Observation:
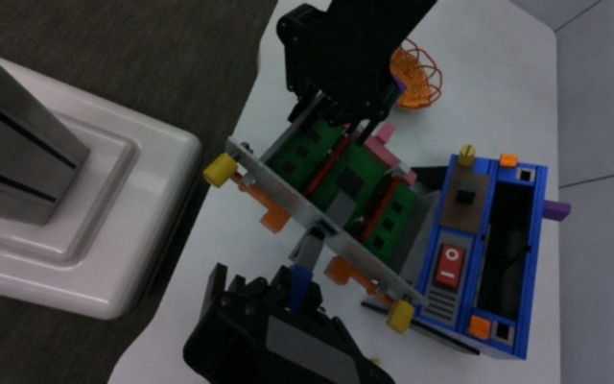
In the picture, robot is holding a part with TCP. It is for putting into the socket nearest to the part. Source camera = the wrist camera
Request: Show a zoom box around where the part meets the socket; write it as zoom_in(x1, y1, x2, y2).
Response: zoom_in(250, 220, 360, 330)
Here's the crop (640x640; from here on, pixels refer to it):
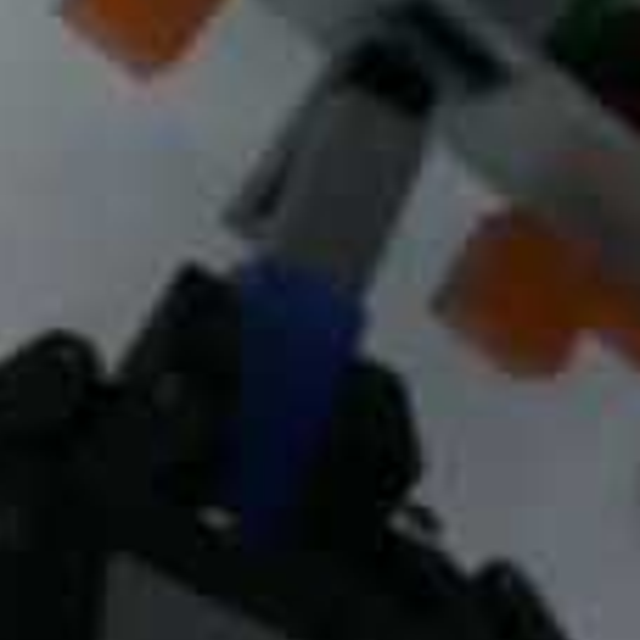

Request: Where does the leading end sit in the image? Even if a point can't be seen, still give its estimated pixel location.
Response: (381, 110)

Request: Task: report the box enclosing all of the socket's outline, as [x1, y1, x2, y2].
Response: [389, 6, 504, 87]

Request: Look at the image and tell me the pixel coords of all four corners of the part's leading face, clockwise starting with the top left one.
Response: (330, 92), (356, 82), (433, 128), (405, 136)

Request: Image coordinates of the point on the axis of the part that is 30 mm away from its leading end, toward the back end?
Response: (275, 344)

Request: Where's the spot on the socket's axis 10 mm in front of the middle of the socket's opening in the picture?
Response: (403, 110)

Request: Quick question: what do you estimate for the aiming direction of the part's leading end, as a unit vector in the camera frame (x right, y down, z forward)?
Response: [0.41, -0.80, 0.43]

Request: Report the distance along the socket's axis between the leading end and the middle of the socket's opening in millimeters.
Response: 12.2 mm

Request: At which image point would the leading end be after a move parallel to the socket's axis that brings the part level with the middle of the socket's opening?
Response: (434, 32)

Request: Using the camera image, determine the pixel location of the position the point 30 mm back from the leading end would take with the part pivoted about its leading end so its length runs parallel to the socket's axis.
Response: (239, 319)

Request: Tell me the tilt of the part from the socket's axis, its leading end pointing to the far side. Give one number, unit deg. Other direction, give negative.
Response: -2

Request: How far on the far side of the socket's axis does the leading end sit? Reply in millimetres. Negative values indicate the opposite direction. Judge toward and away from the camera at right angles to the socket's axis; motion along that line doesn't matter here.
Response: -1.9

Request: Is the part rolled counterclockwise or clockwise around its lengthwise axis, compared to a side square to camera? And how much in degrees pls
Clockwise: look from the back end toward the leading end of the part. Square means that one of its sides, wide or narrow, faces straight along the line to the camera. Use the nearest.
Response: Clockwise, 18°

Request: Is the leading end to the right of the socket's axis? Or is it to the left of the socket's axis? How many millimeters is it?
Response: Left, 2.2 mm

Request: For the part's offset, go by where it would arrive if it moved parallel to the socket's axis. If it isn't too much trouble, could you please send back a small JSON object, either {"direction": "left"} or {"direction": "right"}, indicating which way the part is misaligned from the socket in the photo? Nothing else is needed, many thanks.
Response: {"direction": "left"}

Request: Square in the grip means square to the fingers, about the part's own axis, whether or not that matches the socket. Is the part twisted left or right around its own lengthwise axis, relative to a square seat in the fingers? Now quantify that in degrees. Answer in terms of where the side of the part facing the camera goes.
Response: Right, 2°

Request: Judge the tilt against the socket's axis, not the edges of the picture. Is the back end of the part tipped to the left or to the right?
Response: right

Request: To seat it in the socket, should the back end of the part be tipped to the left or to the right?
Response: left

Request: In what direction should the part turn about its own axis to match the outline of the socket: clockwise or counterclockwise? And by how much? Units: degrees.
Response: Counterclockwise, 1°
